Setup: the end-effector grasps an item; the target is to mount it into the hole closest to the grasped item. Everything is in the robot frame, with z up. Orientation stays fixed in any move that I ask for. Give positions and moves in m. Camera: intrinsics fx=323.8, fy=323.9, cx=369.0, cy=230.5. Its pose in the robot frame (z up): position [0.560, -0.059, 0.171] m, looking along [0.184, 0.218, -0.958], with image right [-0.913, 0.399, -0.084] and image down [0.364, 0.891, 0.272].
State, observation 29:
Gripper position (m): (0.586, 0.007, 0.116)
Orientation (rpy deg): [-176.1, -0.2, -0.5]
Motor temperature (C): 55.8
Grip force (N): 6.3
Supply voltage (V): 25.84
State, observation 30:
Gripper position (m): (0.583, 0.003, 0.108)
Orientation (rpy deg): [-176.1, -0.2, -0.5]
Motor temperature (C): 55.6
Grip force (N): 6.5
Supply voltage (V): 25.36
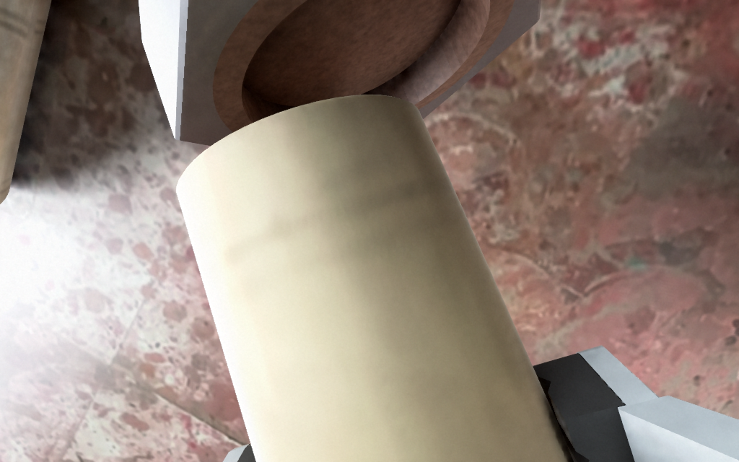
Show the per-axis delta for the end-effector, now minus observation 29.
(-0.003, -0.004, -0.008)

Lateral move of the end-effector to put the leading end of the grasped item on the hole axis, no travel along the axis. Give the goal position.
(0.563, 0.004, 0.105)

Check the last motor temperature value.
55.6 C
